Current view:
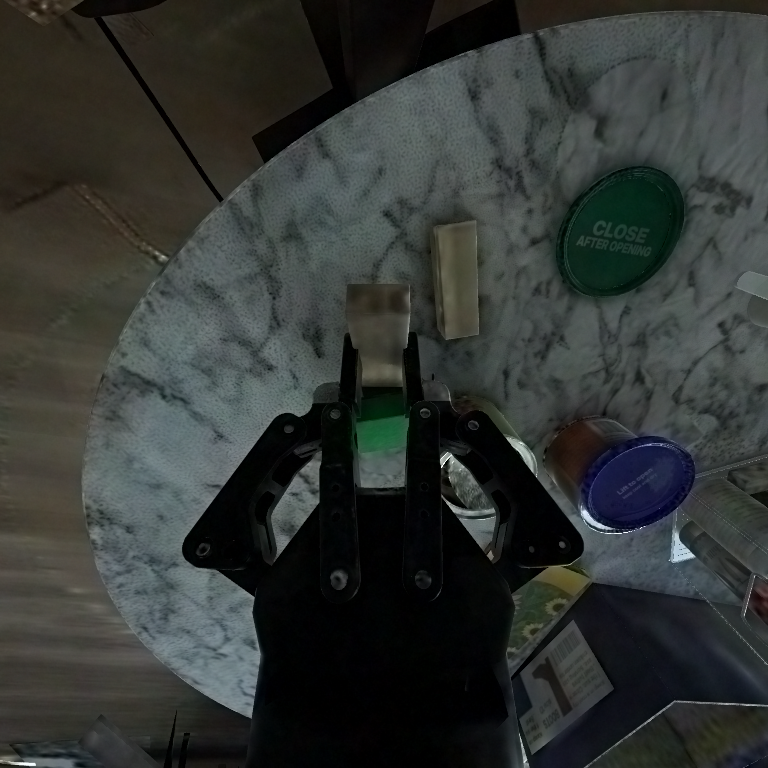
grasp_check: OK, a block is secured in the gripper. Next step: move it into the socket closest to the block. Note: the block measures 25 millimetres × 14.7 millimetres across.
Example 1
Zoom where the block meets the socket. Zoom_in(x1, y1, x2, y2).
zoom_in(290, 270, 480, 460)
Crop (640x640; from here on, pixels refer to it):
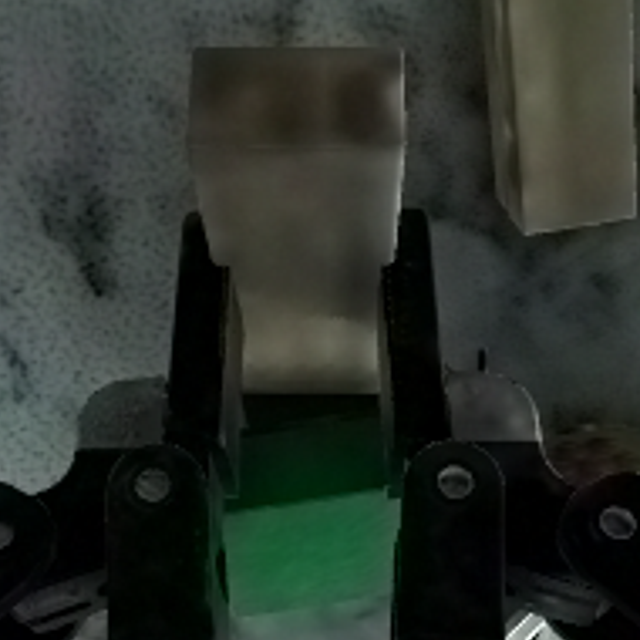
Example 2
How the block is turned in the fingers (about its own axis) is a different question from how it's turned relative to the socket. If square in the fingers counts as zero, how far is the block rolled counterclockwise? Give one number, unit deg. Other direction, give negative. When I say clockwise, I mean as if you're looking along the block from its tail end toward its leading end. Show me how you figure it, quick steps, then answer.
Across its leading end, its midline runs from (243, 356) to (381, 357)
Square in the fingers, that would run from (243, 358) to (381, 355)
So it's rolled about 1° clockwise
Answer: -1
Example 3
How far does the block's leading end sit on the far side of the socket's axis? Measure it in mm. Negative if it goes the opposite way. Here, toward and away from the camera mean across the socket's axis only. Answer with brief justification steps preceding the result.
Leading end at (312, 357), socket at (302, 377)
Gap along the axis ≈ 1.9 mm
Pushed straight in, it lands at (313, 362)
Its miss has a component of 12.4 px away from the camera
Scale that way ≈ 4.7 px/mm
Offset = 12.4 / 4.7 = 2.6 mm
Answer: 2.6
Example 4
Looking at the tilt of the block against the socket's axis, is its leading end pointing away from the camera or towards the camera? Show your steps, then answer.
Leading end at (312, 357)
50 mm back along its center line: (303, 211)
If it were straight, that would be at (277, 171)
The difference has a component of 41.2 px towards the camera
At about 5.54 px/mm, that's 41.2 / 5.54 = 7.4 mm
Its tail end leans asin(7.4 / 50) = 9° that way, so its leading end points away from the camera
Answer: Away
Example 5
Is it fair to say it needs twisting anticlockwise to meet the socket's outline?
Yes
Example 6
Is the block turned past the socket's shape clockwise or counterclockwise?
clockwise
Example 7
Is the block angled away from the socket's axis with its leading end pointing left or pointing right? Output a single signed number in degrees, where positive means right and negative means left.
-3
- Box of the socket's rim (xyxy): [223, 325, 385, 430]
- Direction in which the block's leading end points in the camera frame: [0.02, 0.38, 0.93]
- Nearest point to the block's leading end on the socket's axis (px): (301, 371)
